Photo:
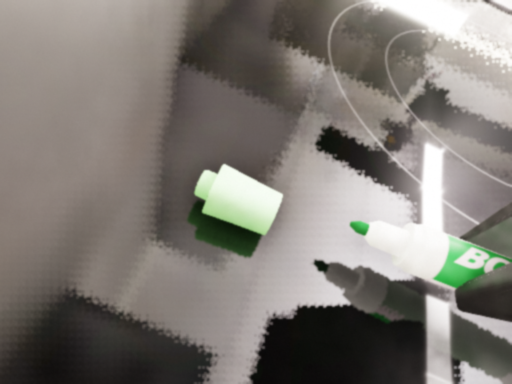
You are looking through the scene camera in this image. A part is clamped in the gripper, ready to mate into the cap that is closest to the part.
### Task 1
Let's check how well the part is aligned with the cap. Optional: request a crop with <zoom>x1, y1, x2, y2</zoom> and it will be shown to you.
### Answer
<zoom>230, 90, 440, 300</zoom>
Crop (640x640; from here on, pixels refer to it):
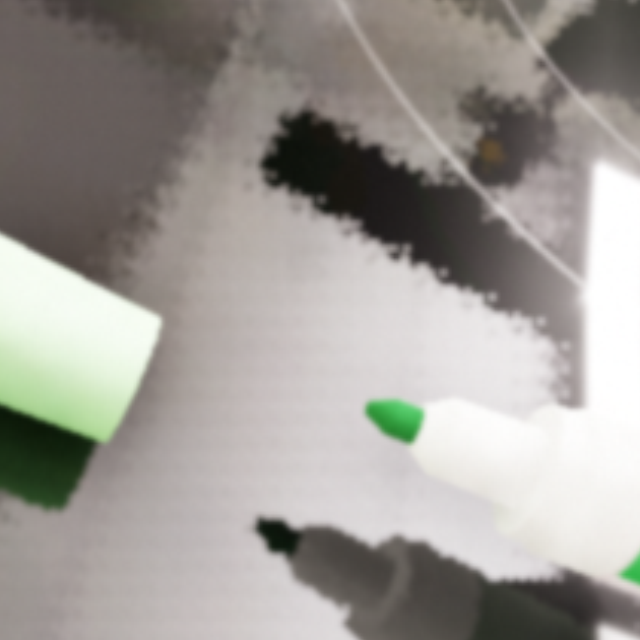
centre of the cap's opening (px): [132, 380]
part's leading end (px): [366, 407]
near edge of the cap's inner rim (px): [137, 384]
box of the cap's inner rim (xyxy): [107, 323, 158, 436]
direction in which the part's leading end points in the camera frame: [-0.93, -0.36, 0.05]
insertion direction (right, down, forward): [-0.91, -0.41, -0.03]
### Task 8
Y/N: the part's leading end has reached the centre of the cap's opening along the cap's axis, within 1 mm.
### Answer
no
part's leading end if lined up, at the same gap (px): [334, 470]
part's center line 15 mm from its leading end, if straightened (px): [485, 460]
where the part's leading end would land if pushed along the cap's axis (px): [162, 315]
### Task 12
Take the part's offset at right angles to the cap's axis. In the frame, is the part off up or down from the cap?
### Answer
up
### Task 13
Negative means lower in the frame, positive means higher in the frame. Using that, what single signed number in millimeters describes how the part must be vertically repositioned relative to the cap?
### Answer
-8.1 mm
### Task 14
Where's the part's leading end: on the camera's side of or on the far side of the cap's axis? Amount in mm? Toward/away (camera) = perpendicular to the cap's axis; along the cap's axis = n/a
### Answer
Hard to tell from this view: somewhere between 11.0 mm to the camera's side and 4.0 mm to the far side. A closer look or another angle would help.
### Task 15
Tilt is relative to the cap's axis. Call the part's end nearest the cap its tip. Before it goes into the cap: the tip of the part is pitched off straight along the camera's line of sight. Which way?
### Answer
Away from the lens
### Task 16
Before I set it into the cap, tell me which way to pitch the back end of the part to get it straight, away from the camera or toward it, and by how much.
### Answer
Away from the camera by 4°
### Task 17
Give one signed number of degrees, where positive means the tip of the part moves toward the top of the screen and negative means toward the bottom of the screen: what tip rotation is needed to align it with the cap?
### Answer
3
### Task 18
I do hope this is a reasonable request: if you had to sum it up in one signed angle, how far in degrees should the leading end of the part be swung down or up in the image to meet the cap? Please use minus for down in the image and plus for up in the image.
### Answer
+3°
